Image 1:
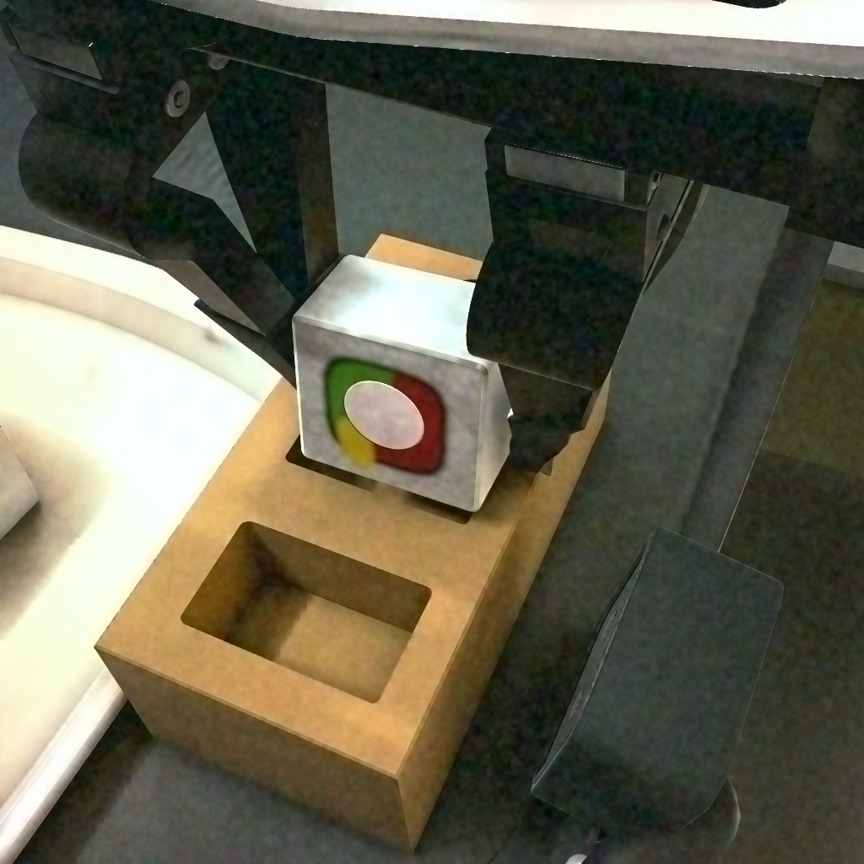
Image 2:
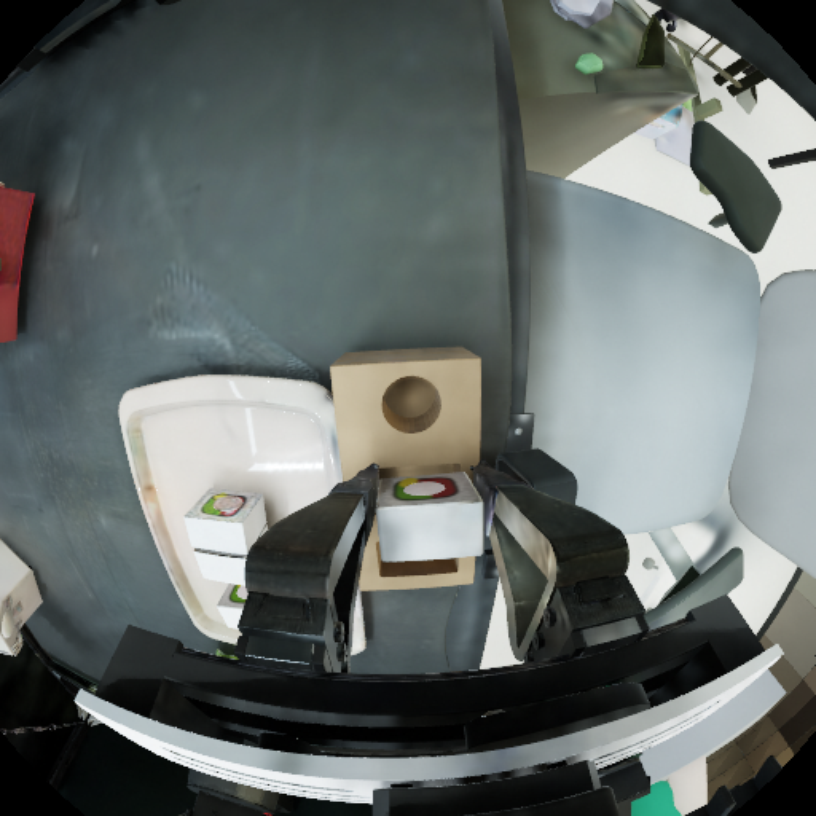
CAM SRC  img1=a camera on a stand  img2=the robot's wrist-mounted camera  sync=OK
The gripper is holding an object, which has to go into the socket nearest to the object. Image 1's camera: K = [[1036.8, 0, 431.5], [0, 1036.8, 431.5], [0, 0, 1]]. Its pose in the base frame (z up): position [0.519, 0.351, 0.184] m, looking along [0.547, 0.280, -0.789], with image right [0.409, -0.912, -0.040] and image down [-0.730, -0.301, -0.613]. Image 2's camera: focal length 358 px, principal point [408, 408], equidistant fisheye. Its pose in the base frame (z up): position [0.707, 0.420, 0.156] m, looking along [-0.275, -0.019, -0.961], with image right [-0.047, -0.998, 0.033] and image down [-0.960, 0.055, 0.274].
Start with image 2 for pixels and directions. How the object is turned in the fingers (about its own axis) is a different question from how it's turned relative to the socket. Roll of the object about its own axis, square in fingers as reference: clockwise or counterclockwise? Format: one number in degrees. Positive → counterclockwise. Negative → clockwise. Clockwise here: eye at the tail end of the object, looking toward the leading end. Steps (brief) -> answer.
Across its leading end, its midline runs from [381, 500] to [466, 493]
Square in the fingers, that would run from [381, 497] to [466, 495]
So it's rolled about 4° counterclockwise
Answer: 4
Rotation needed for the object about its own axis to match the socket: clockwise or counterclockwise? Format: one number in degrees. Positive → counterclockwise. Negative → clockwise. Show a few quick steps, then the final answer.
Across its leading end, its midline runs from [381, 500] to [466, 493]
Matched to the socket, that would run from [381, 499] to [466, 494]
So it's rolled about 1° counterclockwise
Answer: -1
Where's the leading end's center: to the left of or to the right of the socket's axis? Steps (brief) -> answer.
Leading end at [424, 497], socket at [415, 490]
Gap along the axis ≈ 2.8 mm
Pushed straight in, it lands at [423, 494]
Its miss has a component of 7.7 px right
Scale that way ≈ 2.25 px/mm
Offset = 7.7 / 2.25 = 3.4 mm
Answer: Right
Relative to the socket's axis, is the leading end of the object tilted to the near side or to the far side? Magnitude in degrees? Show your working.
If it were straight, the object would be seen about 30° from end-on
It's seen about 21° from end-on
Its tail end leans 30 - 21 = 9° to the near side, so its leading end points to the far side
Answer: Far side, 9°
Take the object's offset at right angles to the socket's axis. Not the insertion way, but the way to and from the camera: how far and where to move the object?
2.3 mm closer to the camera
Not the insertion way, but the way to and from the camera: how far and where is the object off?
2.3 mm too far from the camera
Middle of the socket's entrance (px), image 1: [398, 446]
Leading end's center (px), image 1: [409, 451]
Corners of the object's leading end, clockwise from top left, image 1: [348, 393], [516, 444], [477, 516], [300, 458]
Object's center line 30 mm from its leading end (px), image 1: [409, 331]
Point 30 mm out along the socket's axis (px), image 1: [387, 346]
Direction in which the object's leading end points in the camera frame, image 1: [-0.02, 0.72, 0.69]
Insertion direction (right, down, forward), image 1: [0.04, 0.61, 0.79]
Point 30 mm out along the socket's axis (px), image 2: [419, 529]
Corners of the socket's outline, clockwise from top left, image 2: [367, 468], [460, 462], [460, 510], [372, 515]
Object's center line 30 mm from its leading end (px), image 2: [429, 526]
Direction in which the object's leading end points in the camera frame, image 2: [-0.02, -0.12, 0.99]
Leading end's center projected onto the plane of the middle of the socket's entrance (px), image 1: [409, 459]
